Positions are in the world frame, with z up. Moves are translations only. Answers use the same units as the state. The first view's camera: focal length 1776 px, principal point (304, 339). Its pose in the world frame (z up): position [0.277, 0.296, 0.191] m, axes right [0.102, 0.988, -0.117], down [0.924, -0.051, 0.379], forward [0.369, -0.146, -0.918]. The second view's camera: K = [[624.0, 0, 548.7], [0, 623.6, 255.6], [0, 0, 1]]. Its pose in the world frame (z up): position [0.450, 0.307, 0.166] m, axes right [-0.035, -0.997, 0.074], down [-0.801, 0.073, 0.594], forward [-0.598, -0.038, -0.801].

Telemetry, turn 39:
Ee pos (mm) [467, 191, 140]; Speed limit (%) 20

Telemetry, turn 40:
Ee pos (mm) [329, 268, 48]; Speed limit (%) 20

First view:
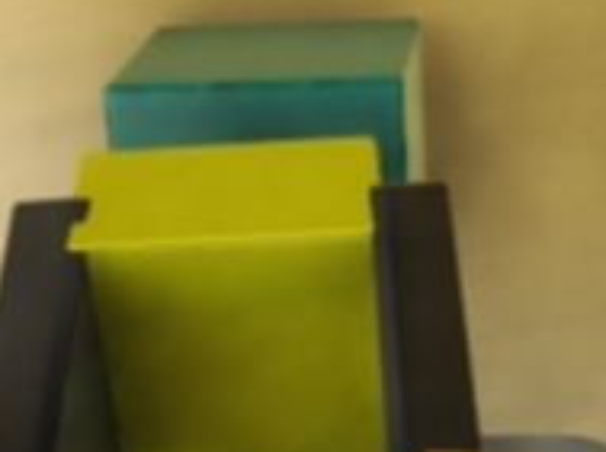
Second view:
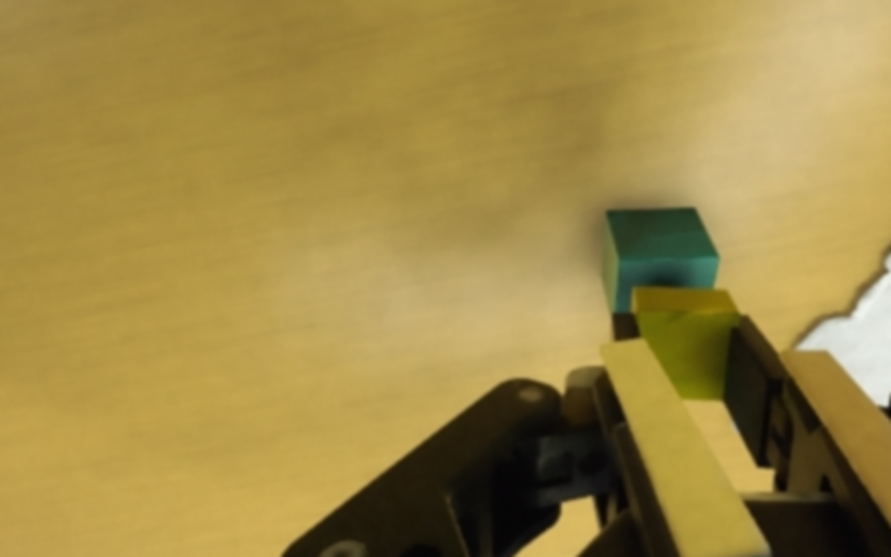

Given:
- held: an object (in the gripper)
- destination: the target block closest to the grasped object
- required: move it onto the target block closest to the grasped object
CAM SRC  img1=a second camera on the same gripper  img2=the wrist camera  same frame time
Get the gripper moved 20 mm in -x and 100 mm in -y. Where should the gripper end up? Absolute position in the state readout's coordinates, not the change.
[309, 168, 48]
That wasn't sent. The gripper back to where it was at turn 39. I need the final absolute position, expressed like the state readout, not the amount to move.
[467, 191, 140]
